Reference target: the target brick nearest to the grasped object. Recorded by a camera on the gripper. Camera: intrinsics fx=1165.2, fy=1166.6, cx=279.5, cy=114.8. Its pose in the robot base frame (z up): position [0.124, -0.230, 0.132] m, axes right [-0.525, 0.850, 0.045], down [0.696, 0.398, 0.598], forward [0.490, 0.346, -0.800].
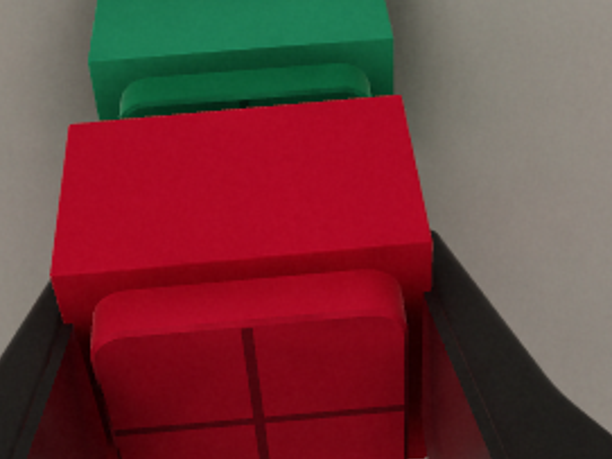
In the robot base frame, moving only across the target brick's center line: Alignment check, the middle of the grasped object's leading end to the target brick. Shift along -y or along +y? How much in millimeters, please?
1.0 mm +y

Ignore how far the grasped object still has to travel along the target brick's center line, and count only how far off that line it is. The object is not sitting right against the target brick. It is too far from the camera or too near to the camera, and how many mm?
Too near to the camera, by 0.9 mm.

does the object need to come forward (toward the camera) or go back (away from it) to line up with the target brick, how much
back, 0.9 mm

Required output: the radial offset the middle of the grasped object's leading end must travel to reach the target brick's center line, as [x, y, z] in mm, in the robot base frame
[0.5, 1.0, 0.0]

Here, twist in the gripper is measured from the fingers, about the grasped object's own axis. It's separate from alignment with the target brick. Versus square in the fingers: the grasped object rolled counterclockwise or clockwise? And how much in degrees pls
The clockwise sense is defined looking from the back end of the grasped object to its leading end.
0°

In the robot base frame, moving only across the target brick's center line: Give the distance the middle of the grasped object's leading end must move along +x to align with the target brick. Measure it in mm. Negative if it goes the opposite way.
0.5

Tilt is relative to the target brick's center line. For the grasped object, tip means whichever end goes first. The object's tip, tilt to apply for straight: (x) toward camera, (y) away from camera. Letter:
y

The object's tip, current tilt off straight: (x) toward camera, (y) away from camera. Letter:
x
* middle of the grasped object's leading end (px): [249, 224]
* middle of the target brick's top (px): [253, 196]
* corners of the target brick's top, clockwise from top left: [112, 105], [375, 86], [378, 275], [145, 293]
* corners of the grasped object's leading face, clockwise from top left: [67, 122], [401, 93], [401, 310], [120, 335]
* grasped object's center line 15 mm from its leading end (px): [255, 339]
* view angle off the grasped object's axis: 46°
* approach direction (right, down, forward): [-0.05, -0.60, 0.80]
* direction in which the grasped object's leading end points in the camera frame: [-0.06, -0.65, 0.76]
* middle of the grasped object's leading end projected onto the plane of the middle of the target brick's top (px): [247, 189]
